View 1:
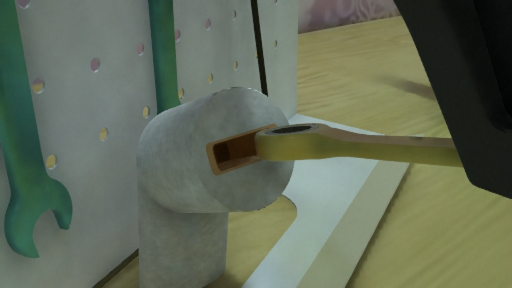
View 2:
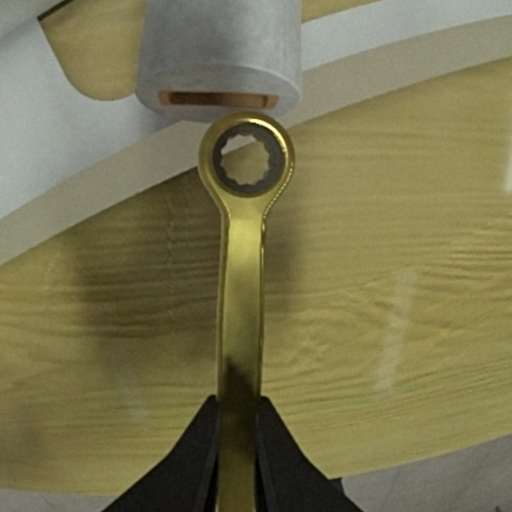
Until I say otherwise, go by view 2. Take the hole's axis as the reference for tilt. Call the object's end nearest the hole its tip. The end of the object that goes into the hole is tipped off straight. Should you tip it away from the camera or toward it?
away

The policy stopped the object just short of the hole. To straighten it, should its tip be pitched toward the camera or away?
Its tip should be pitched away from the camera.

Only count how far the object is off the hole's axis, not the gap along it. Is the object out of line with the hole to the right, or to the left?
right

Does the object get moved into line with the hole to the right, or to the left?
left
